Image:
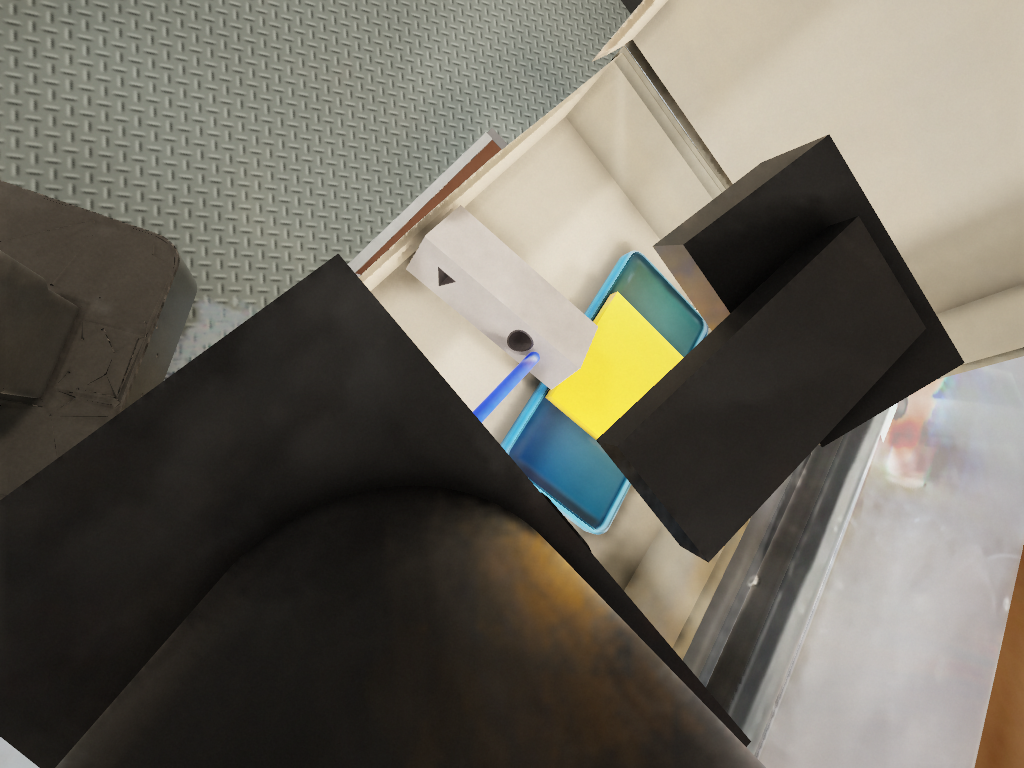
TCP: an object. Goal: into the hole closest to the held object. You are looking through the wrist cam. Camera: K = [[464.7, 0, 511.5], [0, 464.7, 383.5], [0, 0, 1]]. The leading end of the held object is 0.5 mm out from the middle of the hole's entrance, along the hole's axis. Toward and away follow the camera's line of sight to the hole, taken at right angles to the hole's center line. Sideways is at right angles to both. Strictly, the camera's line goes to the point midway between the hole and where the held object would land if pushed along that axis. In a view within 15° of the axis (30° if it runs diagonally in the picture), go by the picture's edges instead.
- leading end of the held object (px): (535, 354)
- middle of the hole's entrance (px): (519, 341)
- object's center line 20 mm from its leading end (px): (512, 379)
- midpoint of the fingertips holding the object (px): (395, 502)
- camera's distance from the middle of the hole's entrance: 21.9 cm
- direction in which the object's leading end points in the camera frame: [0.54, -0.58, 0.61]
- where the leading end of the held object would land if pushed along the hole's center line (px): (535, 354)
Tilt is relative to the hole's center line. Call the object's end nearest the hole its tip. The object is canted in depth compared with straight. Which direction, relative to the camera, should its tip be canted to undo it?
Away from the camera
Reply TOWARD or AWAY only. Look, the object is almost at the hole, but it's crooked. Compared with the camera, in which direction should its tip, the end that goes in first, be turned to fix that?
AWAY
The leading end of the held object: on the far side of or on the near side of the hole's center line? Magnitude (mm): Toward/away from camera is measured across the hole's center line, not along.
far side, 2 mm
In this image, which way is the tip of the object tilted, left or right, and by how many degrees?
Right, 11 degrees
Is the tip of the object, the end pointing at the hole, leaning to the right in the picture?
Yes
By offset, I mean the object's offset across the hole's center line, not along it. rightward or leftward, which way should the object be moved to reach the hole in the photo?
leftward
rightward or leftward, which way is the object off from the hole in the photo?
rightward
